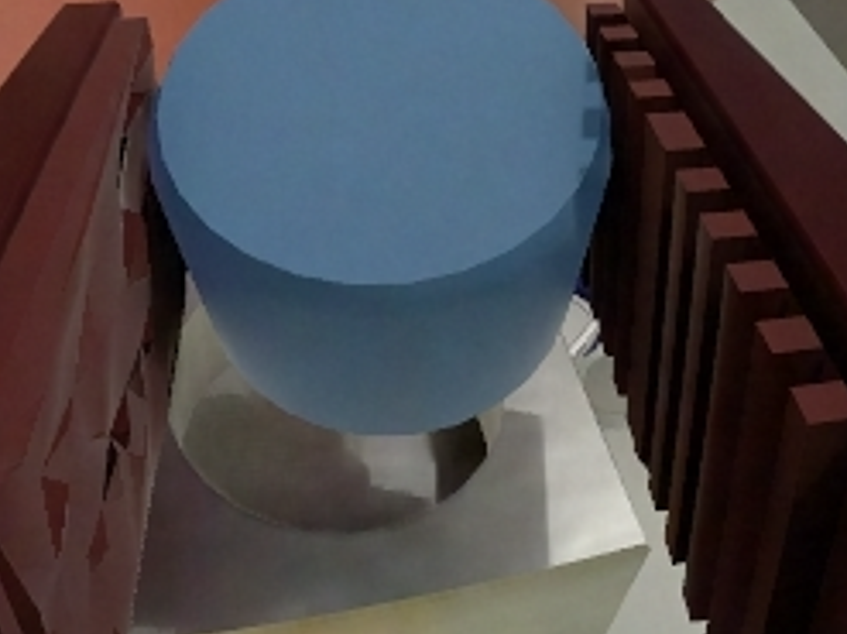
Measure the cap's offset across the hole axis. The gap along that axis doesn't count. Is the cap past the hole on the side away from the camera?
No
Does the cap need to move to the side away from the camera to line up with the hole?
Yes
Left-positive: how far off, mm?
-3.9 mm
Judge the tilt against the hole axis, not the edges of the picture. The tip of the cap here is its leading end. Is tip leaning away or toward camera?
away
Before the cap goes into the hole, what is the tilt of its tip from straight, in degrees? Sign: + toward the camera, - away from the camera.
-6.3°
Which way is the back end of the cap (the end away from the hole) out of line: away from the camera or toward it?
Toward it
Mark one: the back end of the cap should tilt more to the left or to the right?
right
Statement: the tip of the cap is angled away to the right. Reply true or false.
true
